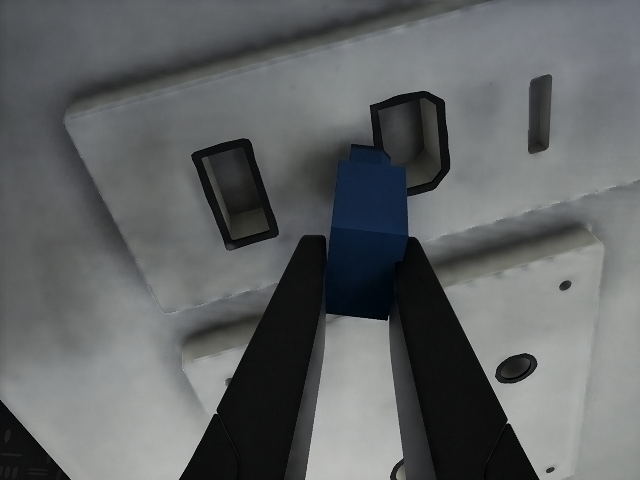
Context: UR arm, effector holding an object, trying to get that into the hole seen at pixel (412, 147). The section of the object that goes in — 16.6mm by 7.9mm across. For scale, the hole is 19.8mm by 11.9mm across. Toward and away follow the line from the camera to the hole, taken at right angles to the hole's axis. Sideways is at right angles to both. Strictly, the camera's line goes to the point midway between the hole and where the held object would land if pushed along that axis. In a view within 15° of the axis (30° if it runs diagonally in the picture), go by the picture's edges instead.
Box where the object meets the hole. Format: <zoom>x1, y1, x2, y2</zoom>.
<zoom>220, 90, 480, 350</zoom>
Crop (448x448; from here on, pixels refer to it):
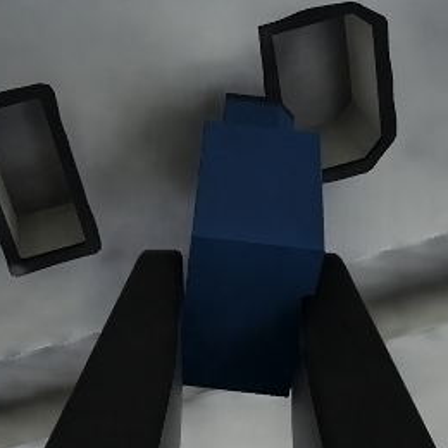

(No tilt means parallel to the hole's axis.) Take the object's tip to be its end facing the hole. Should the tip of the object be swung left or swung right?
It should be swung left.

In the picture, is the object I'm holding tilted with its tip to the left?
No

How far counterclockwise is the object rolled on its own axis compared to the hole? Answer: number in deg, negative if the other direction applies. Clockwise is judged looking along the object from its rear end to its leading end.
-16

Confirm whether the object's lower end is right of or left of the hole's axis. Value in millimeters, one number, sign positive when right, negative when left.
-11.3

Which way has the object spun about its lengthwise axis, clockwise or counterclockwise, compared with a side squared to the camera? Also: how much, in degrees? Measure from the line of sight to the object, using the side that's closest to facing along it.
Clockwise, 5°

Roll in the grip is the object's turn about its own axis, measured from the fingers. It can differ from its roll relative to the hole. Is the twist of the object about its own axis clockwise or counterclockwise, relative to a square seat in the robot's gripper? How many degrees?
Clockwise, 6°
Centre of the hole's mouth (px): (331, 98)
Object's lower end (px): (251, 155)
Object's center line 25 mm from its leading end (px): (244, 310)
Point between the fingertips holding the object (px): (231, 276)
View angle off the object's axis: 37°
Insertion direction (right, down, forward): [-0.19, -0.56, 0.80]
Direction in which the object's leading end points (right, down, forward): [0.09, -0.68, 0.72]
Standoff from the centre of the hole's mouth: 3.1 mm
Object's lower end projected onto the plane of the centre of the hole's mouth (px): (245, 143)
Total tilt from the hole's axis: 18°
